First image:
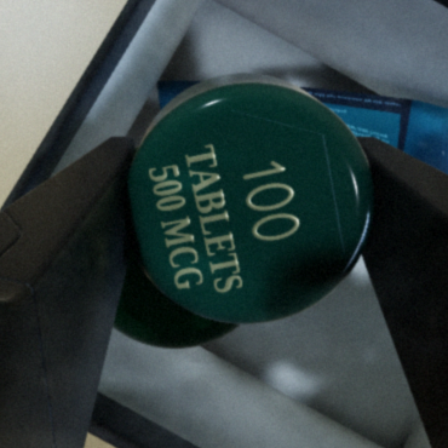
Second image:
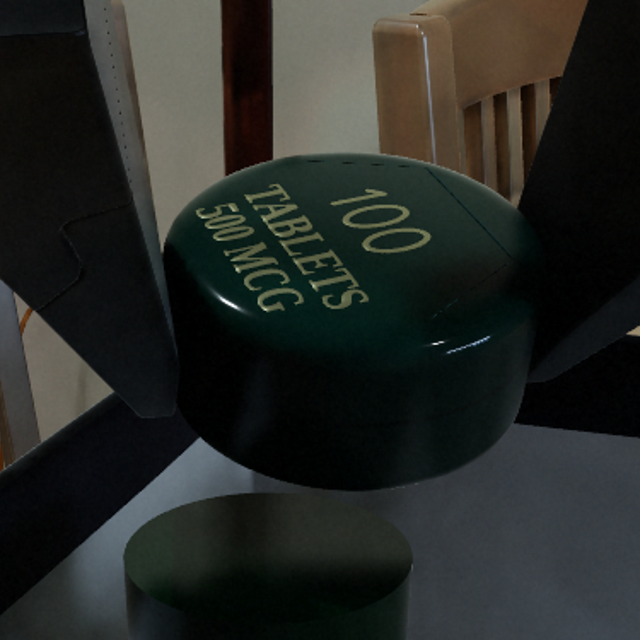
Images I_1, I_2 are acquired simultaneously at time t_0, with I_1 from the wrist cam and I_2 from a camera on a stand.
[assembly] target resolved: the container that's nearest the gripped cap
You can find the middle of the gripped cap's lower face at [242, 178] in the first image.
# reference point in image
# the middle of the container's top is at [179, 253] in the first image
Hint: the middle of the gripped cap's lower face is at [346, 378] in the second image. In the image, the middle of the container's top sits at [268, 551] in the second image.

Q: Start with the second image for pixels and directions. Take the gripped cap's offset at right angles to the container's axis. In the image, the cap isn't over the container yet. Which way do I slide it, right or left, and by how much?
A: Left, 8 mm

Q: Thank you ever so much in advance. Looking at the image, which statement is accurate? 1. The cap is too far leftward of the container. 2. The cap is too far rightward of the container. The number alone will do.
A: 2

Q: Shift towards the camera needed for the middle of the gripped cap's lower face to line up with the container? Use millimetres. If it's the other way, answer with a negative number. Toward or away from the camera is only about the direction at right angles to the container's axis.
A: 17

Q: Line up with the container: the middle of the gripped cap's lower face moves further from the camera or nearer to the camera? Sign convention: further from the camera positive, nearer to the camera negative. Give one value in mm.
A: -17

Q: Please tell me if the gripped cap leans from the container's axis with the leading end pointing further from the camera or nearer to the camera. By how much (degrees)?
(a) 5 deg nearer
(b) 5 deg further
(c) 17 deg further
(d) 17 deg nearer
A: c

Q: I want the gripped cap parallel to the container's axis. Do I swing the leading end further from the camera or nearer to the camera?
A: nearer
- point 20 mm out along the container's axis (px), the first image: [181, 267]
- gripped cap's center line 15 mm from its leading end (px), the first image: [250, 205]
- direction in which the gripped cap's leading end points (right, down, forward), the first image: [-0.06, -0.18, 0.98]
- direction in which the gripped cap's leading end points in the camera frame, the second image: [-0.01, 0.68, 0.74]
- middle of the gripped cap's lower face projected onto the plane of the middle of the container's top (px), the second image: [342, 489]
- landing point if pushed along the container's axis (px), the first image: [235, 179]

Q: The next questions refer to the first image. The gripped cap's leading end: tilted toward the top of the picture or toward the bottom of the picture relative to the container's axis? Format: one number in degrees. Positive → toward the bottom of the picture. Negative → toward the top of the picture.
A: -17

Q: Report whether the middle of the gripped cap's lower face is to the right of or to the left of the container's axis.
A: right
